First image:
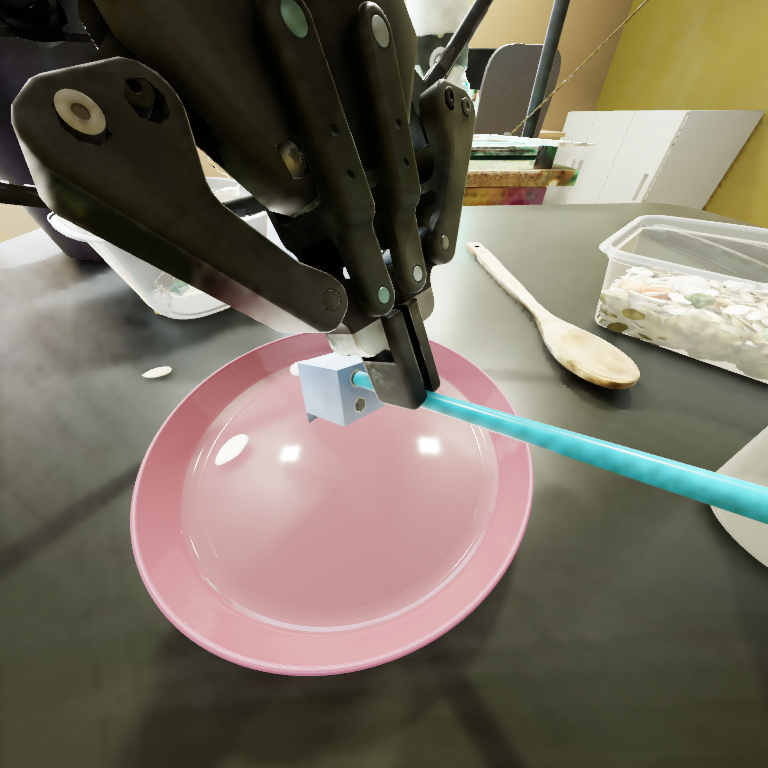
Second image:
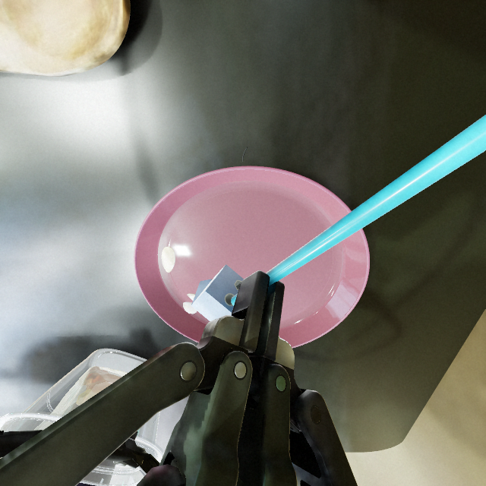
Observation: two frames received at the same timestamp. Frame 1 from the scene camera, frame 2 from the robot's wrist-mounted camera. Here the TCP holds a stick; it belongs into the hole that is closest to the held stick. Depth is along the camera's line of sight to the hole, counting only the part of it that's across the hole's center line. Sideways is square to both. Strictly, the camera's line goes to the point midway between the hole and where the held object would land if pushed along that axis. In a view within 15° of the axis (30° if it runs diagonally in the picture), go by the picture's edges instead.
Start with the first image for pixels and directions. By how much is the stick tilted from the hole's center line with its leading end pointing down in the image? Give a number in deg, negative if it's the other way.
-4

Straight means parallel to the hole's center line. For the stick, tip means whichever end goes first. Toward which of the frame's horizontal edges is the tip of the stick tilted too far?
Toward the top edge

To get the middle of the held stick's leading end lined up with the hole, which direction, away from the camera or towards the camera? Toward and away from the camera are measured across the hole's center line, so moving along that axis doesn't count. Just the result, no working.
away

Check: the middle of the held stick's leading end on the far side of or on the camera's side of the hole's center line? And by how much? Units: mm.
camera's side, 3.0 mm

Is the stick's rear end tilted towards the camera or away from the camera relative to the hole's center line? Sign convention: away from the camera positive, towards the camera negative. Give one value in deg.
-1
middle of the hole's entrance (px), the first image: (357, 378)
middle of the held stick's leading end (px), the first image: (358, 378)
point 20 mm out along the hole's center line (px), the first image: (387, 384)
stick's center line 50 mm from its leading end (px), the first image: (446, 405)
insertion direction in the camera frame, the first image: [-0.74, -0.15, 0.65]
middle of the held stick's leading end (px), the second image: (234, 301)
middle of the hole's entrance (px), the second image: (230, 299)
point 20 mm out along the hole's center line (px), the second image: (244, 289)
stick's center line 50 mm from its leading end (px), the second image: (283, 269)
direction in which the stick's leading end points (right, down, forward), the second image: [-0.53, 0.55, 0.65]
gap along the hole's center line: 3.7 mm
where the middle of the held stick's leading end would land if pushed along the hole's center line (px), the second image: (232, 303)
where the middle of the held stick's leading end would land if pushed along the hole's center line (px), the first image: (352, 377)
